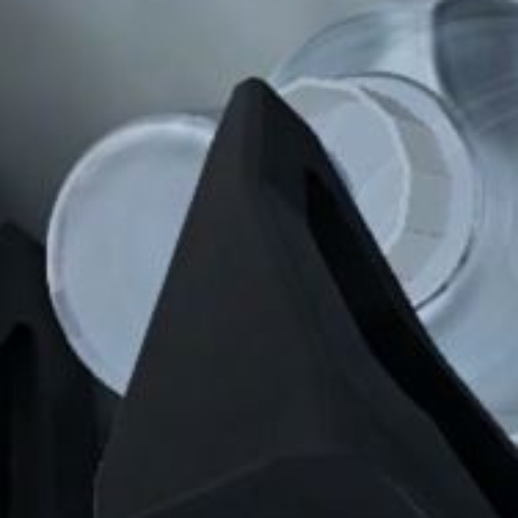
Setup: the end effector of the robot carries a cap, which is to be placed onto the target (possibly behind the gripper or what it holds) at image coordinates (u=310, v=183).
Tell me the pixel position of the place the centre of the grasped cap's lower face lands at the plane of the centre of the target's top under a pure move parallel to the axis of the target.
[305, 254]
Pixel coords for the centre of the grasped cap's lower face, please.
[231, 246]
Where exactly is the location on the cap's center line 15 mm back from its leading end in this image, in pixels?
[184, 253]
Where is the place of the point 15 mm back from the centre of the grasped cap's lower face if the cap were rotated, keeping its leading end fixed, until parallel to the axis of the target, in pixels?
[174, 240]
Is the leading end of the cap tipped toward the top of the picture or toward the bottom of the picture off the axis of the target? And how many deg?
6° up
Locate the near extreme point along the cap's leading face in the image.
[369, 268]
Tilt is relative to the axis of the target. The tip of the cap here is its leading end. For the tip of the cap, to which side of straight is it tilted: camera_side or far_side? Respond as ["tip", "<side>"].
["tip", "far_side"]
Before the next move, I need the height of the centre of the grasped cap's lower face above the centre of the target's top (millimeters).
23.7
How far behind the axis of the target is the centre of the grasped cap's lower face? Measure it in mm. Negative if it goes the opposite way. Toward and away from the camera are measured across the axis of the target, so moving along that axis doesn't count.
-0.8
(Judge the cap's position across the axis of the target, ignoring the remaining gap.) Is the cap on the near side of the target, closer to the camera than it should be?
Yes
